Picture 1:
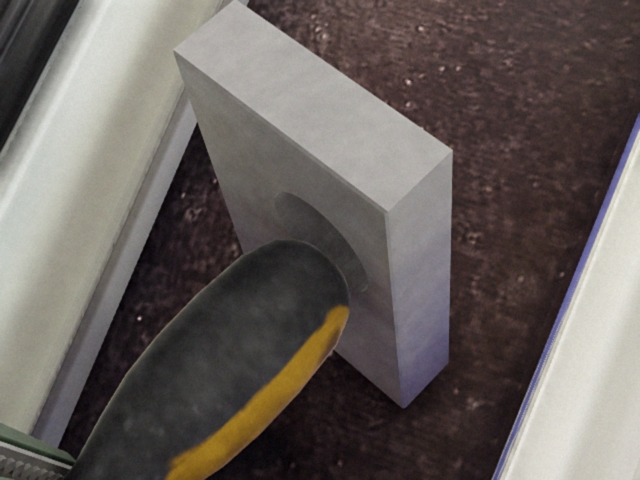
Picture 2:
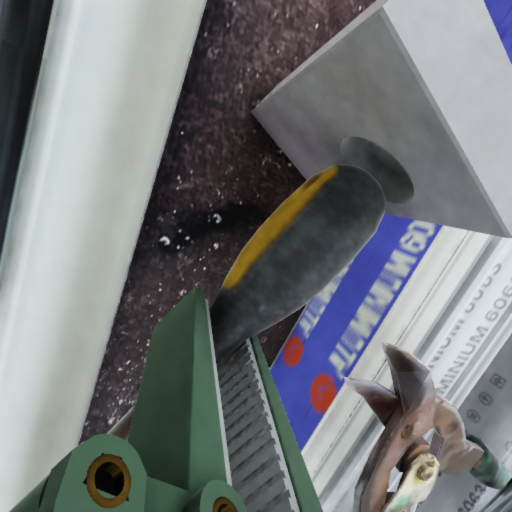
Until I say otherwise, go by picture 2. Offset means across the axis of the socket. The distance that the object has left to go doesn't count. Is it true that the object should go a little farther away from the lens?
No
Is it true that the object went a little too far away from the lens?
Yes
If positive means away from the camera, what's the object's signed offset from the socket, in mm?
+5.4 mm
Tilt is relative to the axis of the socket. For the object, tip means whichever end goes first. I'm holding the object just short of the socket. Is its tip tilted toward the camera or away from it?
Toward the camera.
